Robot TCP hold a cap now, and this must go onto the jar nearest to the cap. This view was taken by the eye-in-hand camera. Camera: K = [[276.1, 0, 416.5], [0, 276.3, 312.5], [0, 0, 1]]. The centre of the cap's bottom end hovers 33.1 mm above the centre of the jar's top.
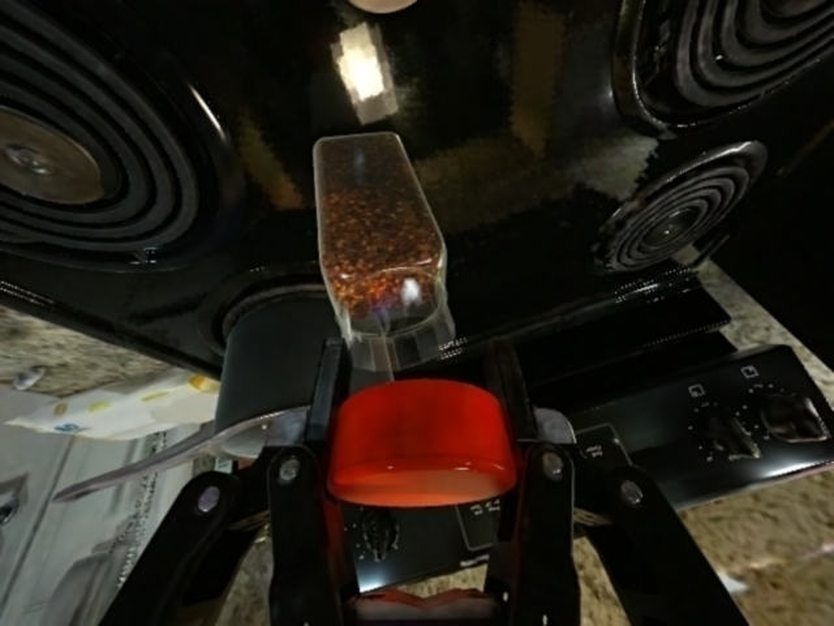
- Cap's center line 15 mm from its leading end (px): (421,465)
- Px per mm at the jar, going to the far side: 1.0
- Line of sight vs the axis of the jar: 63.4°
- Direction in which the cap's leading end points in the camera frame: [-0.03, -0.74, 0.67]
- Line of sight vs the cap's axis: 68.5°
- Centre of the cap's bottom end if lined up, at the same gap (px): (419,423)
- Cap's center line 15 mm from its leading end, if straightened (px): (430,465)
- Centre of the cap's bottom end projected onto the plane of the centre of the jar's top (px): (400,338)

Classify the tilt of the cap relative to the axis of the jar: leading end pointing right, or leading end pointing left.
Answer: Right

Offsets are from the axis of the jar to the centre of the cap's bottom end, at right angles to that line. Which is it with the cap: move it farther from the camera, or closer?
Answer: Move it farther from the camera, 8.3 mm.

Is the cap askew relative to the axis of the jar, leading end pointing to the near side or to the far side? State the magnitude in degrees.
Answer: 9.7° to the far side

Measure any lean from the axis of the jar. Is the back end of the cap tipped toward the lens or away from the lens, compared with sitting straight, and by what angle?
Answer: Toward the lens, 9.7°
